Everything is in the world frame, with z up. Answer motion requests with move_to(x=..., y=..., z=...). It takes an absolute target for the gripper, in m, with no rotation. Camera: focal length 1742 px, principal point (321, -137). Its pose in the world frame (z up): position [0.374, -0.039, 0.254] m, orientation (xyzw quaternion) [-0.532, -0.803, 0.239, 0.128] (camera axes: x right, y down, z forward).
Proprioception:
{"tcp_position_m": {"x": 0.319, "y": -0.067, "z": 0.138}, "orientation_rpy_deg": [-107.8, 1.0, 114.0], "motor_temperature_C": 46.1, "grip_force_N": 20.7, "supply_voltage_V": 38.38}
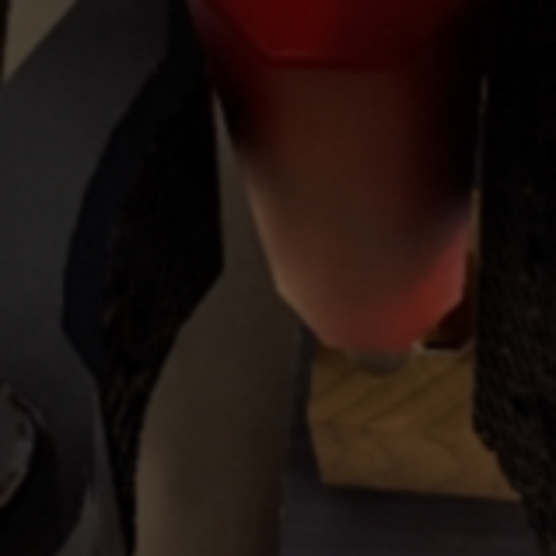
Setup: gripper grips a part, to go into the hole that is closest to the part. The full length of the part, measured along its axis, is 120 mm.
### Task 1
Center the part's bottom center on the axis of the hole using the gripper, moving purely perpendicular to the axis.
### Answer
move_to(x=0.312, y=-0.062, z=0.138)
